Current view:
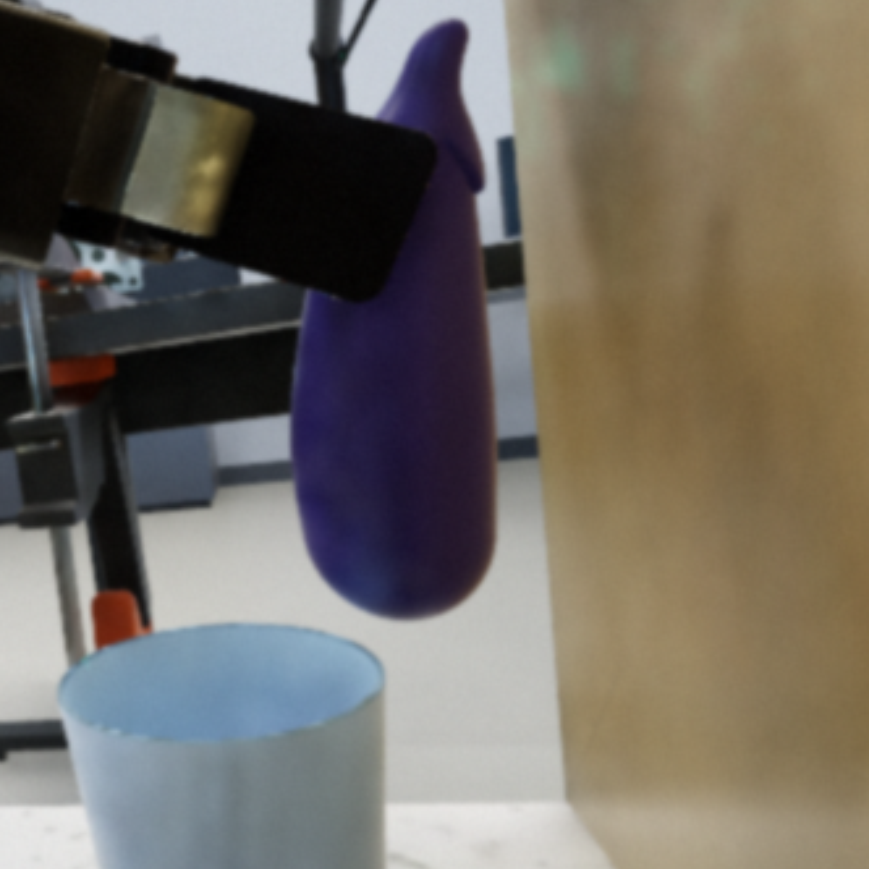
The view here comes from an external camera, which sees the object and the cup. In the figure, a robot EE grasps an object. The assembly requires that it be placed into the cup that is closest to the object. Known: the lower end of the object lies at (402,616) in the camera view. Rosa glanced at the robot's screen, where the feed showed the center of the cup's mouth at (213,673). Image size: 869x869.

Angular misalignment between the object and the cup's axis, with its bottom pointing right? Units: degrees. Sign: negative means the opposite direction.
-5
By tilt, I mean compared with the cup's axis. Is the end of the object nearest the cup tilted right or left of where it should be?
left
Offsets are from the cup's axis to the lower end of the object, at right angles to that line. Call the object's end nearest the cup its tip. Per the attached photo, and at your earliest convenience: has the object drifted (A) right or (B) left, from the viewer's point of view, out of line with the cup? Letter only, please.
A
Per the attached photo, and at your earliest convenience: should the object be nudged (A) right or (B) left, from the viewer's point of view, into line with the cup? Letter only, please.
B
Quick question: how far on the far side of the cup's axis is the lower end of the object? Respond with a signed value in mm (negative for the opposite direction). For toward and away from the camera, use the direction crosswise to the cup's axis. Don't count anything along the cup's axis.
20
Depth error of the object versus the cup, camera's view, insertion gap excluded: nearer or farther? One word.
farther
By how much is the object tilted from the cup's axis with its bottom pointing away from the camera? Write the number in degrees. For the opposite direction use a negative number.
0
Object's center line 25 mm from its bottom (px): (400,465)
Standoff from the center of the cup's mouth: 1 mm
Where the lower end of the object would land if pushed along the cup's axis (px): (402,623)
